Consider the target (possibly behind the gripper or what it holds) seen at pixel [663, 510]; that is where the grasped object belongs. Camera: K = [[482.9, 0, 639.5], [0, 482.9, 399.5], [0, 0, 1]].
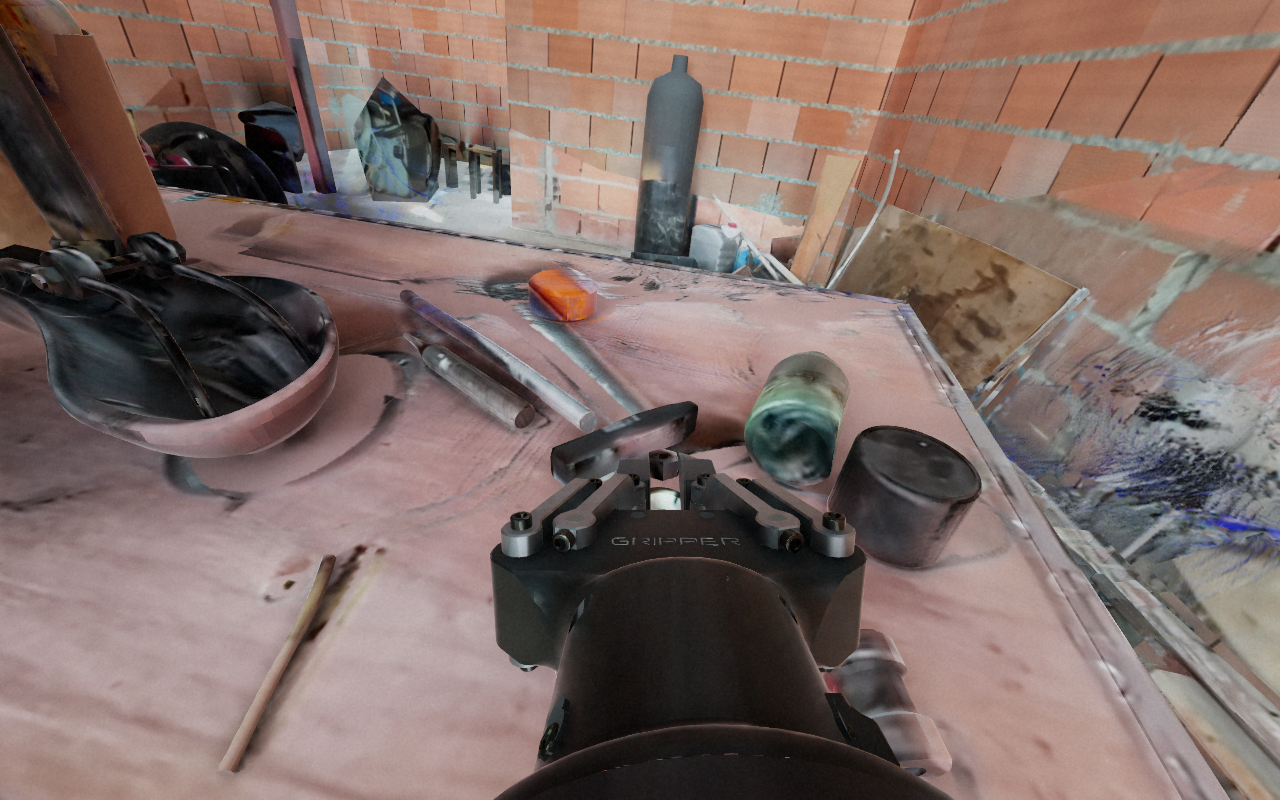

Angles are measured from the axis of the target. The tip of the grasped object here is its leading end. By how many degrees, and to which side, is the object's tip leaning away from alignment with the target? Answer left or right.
8.7 degrees, right
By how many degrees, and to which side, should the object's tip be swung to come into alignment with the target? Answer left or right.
8.7 degrees, left
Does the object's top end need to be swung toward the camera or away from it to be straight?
The top end needs to be swung toward the camera.
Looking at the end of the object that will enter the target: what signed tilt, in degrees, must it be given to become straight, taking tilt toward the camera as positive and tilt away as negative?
-10.9°
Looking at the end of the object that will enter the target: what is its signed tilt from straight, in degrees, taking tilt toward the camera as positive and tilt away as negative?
10.9°
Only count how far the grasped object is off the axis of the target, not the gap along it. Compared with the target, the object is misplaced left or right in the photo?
Left
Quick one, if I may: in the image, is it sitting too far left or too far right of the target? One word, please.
left
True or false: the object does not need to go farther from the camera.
False
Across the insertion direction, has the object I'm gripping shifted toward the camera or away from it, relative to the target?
It has shifted toward the camera.
